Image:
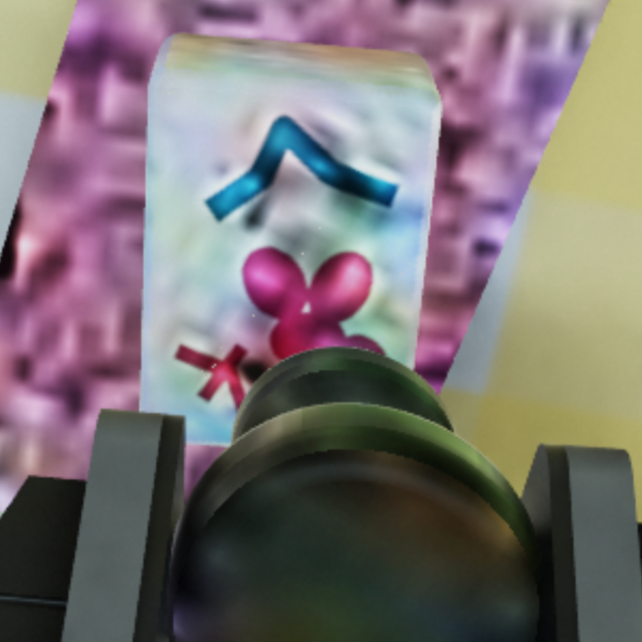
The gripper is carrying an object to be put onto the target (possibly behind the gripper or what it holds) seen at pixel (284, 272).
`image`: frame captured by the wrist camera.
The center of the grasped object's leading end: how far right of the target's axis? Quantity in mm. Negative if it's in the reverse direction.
+5.3
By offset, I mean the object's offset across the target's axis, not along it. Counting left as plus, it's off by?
-5.3 mm
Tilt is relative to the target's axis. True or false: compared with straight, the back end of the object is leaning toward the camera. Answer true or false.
false
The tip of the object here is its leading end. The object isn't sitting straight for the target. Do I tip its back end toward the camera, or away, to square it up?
Toward
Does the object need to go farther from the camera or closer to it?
Closer to the camera, by 6.4 mm.
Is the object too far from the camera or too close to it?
Too far from the camera, by 6.4 mm.
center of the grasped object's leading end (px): (344, 446)
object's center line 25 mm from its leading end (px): (348, 591)
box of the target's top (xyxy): [137, 68, 443, 460]
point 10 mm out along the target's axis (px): (284, 304)
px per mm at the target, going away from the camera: 8.9
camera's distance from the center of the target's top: 18.9 cm
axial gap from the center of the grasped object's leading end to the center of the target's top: 31.5 mm
